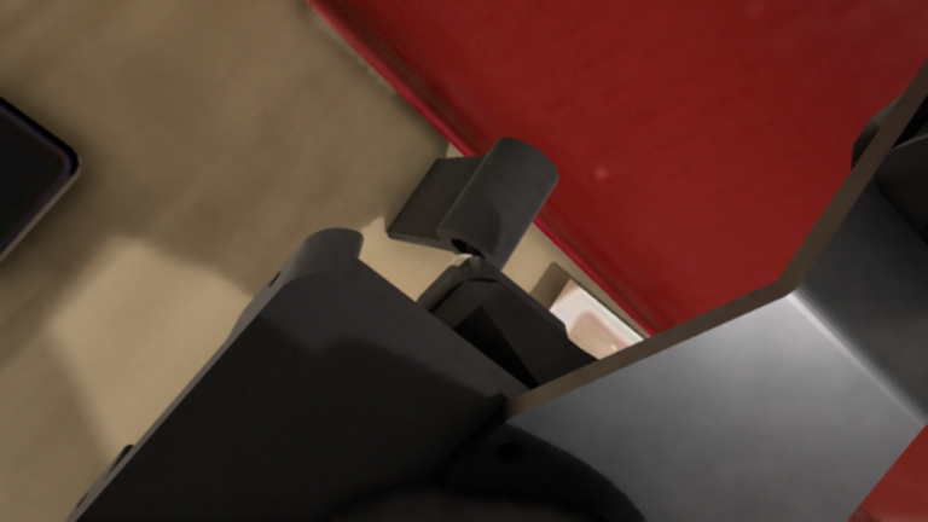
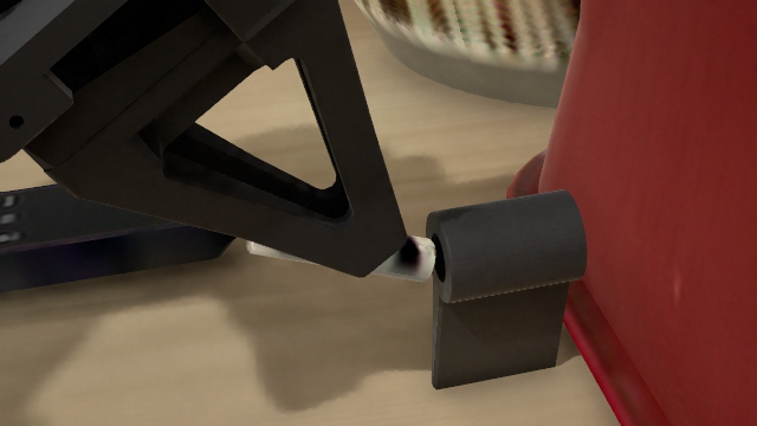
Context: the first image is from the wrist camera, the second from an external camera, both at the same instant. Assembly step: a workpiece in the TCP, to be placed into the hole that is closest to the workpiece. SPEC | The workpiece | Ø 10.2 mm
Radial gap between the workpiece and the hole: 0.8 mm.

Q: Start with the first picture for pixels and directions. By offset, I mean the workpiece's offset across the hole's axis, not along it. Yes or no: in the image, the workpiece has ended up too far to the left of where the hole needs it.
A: No

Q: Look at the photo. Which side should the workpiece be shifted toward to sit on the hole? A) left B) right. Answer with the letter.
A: A

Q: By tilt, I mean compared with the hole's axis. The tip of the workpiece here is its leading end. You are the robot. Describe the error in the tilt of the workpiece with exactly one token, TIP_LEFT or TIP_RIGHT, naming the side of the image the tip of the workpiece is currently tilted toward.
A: TIP_LEFT

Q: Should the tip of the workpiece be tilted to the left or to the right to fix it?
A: The tip should be tilted to the right.

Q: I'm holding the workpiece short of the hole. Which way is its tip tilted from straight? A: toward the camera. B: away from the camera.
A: B

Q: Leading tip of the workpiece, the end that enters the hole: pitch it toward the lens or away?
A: Toward the lens

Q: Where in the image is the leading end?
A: (471, 262)

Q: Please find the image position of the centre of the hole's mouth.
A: (468, 250)

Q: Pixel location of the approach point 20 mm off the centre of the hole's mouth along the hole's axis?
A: (431, 308)

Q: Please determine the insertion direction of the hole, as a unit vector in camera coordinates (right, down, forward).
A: [0.52, -0.81, 0.27]

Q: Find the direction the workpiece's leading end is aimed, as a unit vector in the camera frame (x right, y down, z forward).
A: [0.36, -0.73, 0.58]

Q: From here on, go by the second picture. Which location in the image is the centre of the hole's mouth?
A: (438, 257)

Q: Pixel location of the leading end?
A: (431, 261)

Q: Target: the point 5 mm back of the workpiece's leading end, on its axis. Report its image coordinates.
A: (411, 258)

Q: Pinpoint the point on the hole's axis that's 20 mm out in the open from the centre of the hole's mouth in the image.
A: (356, 272)

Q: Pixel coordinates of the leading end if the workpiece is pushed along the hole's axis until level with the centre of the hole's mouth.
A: (441, 259)

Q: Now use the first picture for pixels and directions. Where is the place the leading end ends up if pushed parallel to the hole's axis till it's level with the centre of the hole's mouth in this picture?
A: (476, 255)
